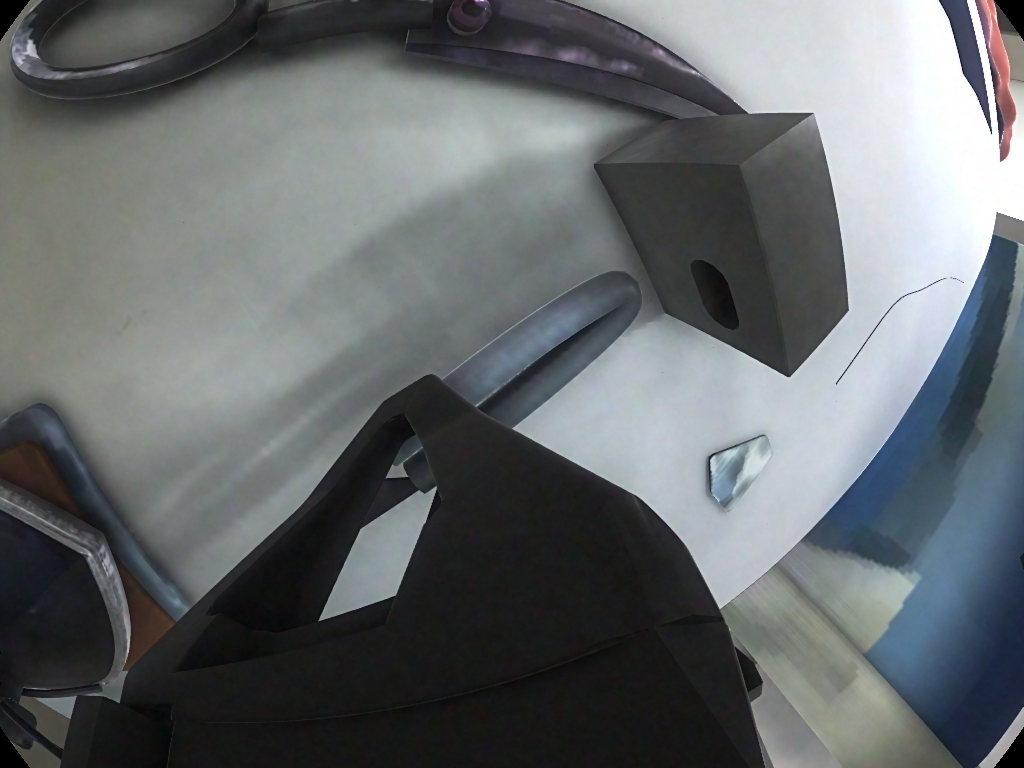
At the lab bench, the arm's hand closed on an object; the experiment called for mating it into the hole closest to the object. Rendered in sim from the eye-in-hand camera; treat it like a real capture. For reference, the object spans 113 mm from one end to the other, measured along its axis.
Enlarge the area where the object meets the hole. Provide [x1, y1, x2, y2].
[330, 0, 800, 470]
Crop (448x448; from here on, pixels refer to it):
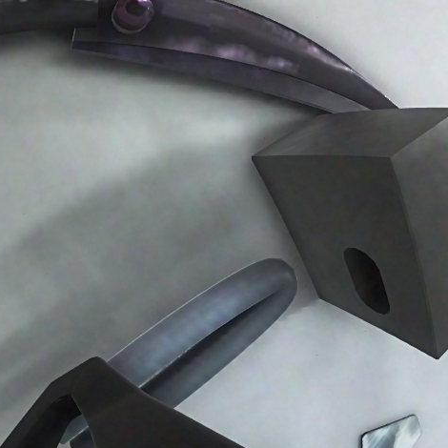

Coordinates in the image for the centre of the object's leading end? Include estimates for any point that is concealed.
x=291, y=270

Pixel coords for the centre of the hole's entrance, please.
x=367, y=281

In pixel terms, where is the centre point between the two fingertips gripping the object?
x=107, y=402

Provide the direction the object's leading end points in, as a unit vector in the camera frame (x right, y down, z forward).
[0.79, -0.61, 0.07]

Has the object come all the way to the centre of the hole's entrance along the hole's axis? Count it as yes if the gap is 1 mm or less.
No

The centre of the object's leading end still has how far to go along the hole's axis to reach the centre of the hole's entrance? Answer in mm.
21.6 mm

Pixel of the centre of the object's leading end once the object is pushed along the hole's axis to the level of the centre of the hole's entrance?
x=347, y=226

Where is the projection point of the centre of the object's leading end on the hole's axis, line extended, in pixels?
x=316, y=324

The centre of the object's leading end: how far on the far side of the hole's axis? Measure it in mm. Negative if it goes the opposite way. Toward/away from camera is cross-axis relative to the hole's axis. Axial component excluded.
-11.3

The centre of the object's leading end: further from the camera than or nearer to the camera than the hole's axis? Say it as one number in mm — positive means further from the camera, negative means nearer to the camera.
-11.3

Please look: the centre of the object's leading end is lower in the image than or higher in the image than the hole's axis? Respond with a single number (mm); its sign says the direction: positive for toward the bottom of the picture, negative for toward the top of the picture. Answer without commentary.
-15.6

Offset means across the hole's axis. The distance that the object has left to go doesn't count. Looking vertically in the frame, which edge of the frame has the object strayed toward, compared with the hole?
The top edge

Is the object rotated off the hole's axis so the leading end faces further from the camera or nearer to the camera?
Further

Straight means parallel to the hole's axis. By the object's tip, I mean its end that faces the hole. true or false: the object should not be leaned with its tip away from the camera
true

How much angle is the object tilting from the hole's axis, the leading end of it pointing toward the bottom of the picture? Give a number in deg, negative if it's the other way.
0
